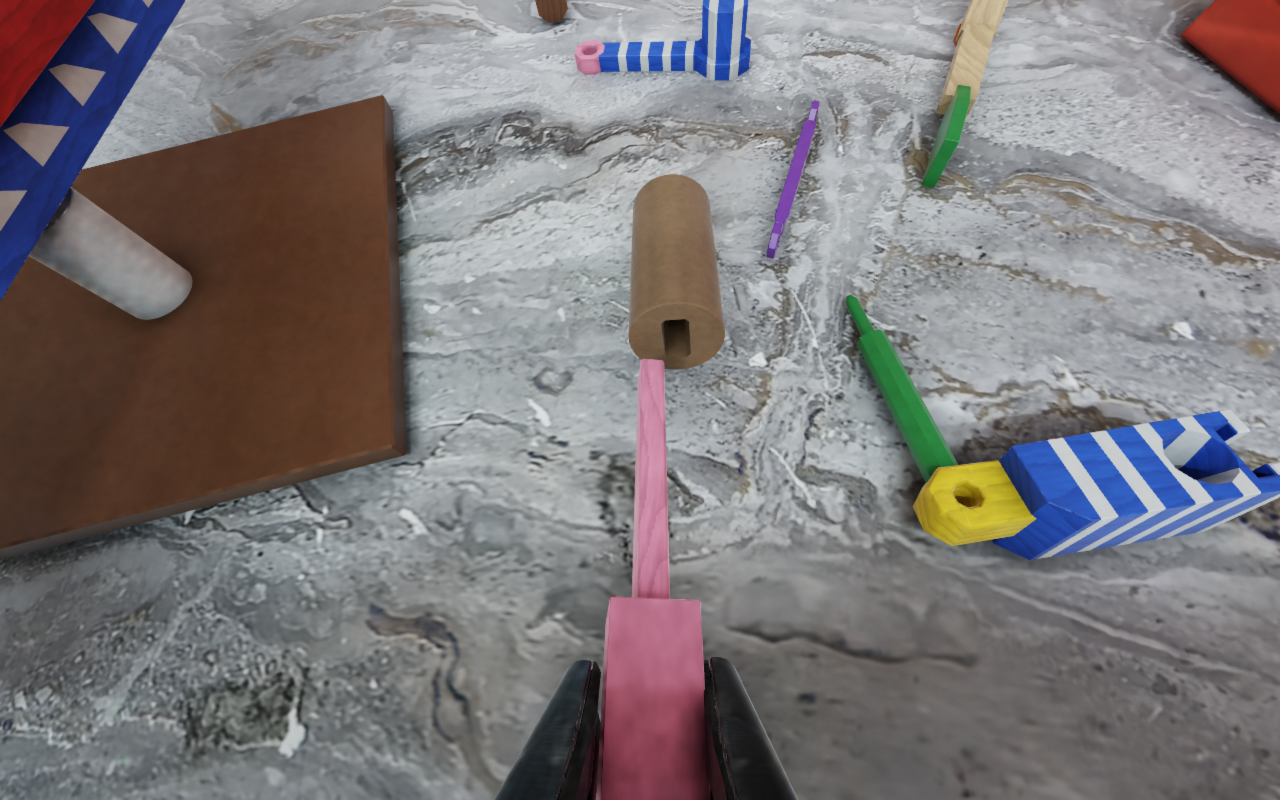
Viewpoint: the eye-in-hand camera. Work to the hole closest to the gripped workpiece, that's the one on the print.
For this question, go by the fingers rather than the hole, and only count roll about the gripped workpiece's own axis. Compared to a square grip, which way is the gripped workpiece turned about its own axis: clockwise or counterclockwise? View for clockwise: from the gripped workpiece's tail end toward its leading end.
Clockwise
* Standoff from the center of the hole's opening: 9 mm
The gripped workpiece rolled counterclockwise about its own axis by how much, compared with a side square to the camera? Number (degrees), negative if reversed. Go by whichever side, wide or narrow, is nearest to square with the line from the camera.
-6.2
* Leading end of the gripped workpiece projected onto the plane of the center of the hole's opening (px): (650, 344)
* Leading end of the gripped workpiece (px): (650, 369)
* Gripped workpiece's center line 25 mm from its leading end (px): (650, 452)
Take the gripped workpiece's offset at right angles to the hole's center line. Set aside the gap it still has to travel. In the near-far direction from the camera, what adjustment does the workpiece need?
Move it nearer the camera.
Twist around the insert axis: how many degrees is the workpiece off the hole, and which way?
11.6°, clockwise
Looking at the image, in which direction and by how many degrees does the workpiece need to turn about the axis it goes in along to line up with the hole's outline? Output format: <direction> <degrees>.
counterclockwise 11.6
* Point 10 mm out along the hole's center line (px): (677, 367)
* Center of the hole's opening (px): (676, 339)
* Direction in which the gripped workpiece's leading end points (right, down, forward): [0.02, -0.80, 0.59]
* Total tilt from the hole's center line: 0.2°
